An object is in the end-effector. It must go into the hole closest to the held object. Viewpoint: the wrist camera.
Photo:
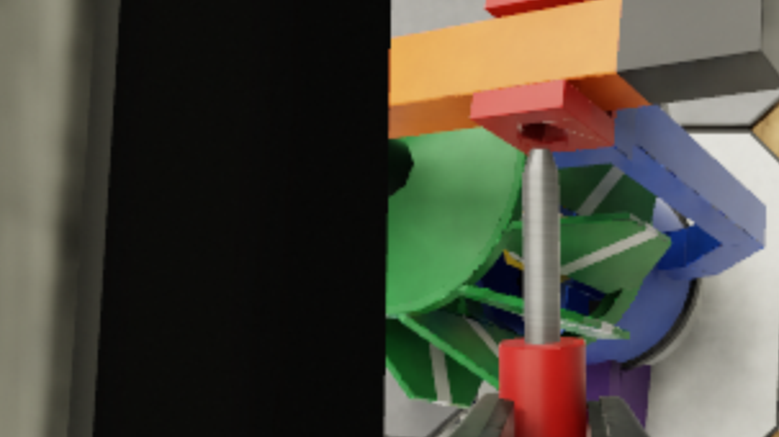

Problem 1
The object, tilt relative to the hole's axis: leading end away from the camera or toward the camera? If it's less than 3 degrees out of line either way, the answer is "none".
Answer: Toward
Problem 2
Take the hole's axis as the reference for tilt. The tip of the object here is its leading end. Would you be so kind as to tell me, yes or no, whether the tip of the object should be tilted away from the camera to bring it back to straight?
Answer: Yes
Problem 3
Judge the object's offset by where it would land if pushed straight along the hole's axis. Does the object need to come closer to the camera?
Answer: No.
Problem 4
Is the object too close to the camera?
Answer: Yes.
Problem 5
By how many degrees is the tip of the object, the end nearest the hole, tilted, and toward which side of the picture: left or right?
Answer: 7° to the left
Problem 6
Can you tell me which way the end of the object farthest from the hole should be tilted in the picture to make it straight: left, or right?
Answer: Left
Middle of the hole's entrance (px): (542, 133)
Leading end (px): (540, 148)
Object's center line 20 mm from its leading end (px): (541, 269)
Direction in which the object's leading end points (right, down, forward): [-0.01, -1.00, 0.03]
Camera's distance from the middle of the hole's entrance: 16.0 cm
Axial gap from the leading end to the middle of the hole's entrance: 3.9 mm
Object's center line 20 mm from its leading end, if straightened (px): (528, 266)
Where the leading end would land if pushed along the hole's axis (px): (542, 127)
